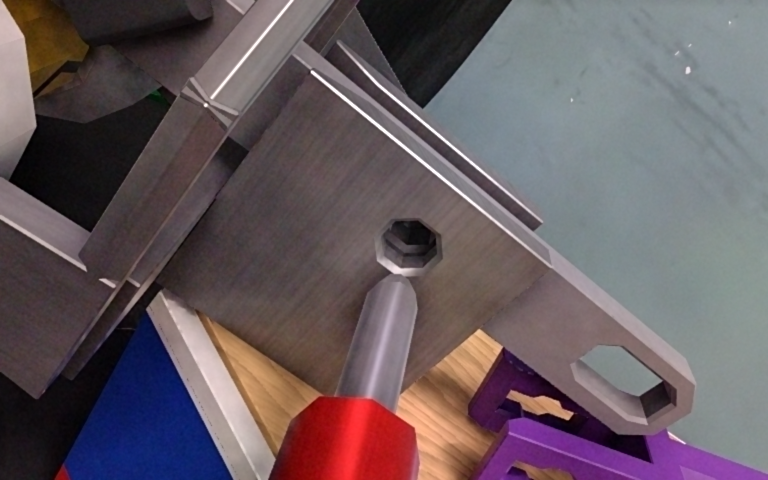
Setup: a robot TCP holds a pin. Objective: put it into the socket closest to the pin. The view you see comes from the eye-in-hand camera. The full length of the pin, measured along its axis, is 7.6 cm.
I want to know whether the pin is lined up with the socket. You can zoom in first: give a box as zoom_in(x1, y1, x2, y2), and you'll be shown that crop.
zoom_in(320, 180, 560, 420)
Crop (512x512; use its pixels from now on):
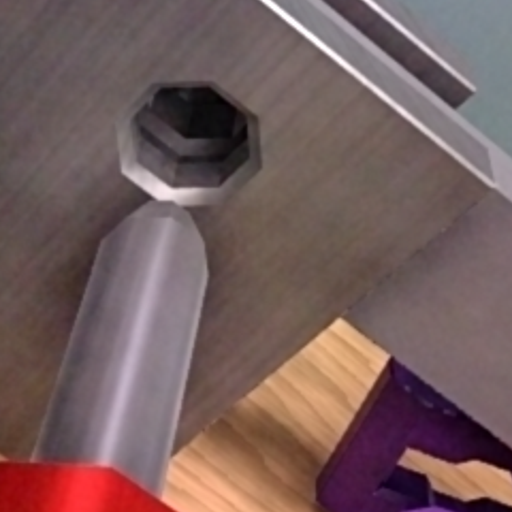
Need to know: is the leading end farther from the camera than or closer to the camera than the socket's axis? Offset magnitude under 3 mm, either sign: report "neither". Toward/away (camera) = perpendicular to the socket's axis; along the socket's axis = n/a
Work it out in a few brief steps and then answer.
Leading end at [165, 219], socket at [189, 144]
Gap along the axis ≈ 1.3 mm
Pushed straight in, it lands at [166, 210]
Its miss has a component of 69.2 px farther from the camera
Scale that way ≈ 10.63 px/mm
Offset = 69.2 / 10.63 = 6.5 mm
Answer: farther
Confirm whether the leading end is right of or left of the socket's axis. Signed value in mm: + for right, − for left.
-0.7
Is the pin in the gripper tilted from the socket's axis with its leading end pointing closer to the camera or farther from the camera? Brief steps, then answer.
Leading end at [165, 219]
20 mm back along its center line: [118, 396]
If it were straight, that would be at [130, 382]
The difference has a component of 17.1 px farther from the camera
At about 11.32 px/mm, that's 17.1 / 11.32 = 1.5 mm
Its rear end leans asin(1.5 / 20) = 4° that way, so its leading end points closer to the camera
Answer: closer
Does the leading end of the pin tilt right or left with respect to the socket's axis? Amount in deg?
2° right
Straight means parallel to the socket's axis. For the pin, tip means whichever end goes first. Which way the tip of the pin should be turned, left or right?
It should be turned to the left.
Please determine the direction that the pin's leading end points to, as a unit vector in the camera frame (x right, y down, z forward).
[0.18, -0.55, 0.82]
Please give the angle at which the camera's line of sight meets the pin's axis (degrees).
38
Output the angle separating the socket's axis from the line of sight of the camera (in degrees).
31
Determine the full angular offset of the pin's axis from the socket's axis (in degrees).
5
